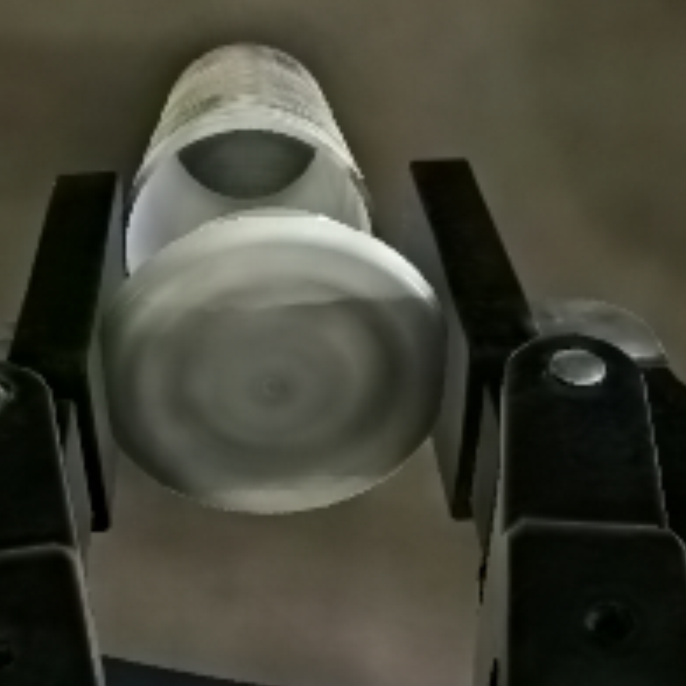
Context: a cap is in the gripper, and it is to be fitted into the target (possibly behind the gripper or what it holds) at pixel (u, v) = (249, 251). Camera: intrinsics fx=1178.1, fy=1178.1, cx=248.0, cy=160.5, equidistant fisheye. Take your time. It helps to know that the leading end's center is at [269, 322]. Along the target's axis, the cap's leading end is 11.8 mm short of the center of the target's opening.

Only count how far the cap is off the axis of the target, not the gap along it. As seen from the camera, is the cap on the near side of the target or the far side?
far
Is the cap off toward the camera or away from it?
away
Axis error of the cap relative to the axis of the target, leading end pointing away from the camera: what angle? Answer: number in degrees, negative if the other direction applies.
-15
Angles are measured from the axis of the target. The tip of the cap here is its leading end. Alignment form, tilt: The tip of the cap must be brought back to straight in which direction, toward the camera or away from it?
The tip must be brought back 15° away from the camera.
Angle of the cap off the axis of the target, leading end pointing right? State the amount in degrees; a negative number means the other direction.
0
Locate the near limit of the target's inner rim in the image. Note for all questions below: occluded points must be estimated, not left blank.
[243, 128]
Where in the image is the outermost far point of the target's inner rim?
[255, 366]
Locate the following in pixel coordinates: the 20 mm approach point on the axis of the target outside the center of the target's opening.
[250, 309]
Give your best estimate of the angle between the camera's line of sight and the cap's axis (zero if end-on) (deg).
35°
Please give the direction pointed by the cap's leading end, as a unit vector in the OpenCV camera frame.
[-0.03, -0.46, 0.89]
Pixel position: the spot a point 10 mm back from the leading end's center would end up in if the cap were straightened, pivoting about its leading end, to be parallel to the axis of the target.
[271, 358]
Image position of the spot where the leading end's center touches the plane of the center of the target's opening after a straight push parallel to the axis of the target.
[267, 287]
